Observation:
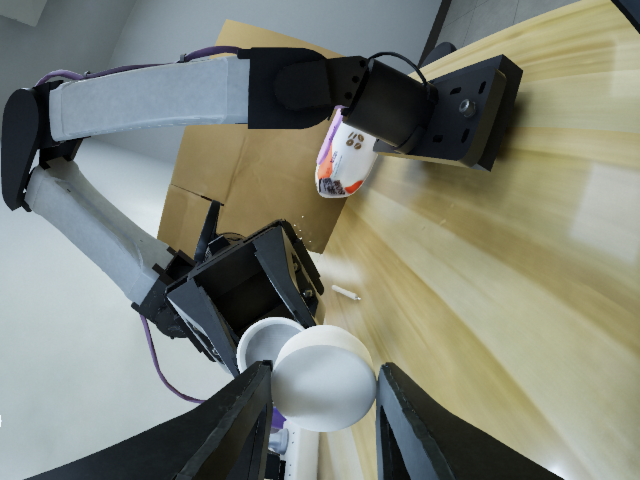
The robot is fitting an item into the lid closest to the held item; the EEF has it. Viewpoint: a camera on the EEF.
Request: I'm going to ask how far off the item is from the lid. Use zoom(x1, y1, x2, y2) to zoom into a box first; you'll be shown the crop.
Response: zoom(210, 220, 470, 480)
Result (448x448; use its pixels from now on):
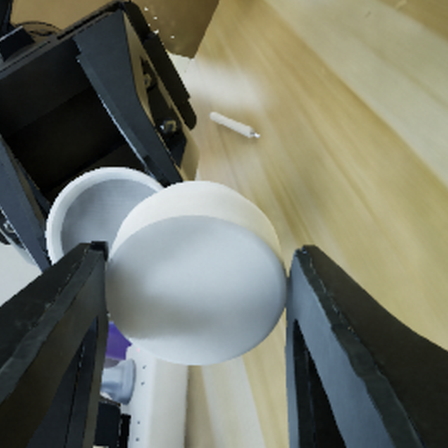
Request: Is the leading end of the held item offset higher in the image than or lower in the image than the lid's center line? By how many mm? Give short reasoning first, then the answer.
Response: Leading end at x=198, y=241, lid at x=113, y=234
Gap along the axis ≈ 8.1 mm
Pushed straight in, it lands at x=198, y=243
Its miss has a component of 7.1 px down in the image
Scale that way ≈ 4.13 px/mm
Offset = 7.1 / 4.13 = 1.7 mm
So: Lower, 1.7 mm
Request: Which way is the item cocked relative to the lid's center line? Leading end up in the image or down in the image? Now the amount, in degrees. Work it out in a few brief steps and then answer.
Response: Leading end at x=198, y=241
20 mm back along its center line: x=195, y=286
If it were straight, that would be at x=198, y=235
The difference has a component of 51.5 px down in the image
At about 5.28 px/mm, that's 51.5 / 5.28 = 9.8 mm
Its back end leans asin(9.8 / 20) = 29° that way, so its leading end points up in the image
So: Up, 29°
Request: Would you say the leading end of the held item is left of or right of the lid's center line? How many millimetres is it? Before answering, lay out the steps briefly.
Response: Leading end at x=198, y=241, lid at x=113, y=234
Gap along the axis ≈ 8.1 mm
Pushed straight in, it lands at x=198, y=243
Its miss has a component of 85.3 px right
Scale that way ≈ 4.22 px/mm
Offset = 85.3 / 4.22 = 20.2 mm
So: Right, 20.2 mm
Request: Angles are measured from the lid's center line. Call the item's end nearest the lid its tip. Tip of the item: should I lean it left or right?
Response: Left.
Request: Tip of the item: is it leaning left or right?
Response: Right.
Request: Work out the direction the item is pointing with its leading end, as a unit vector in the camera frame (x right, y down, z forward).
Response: [0.05, -0.06, 1.00]
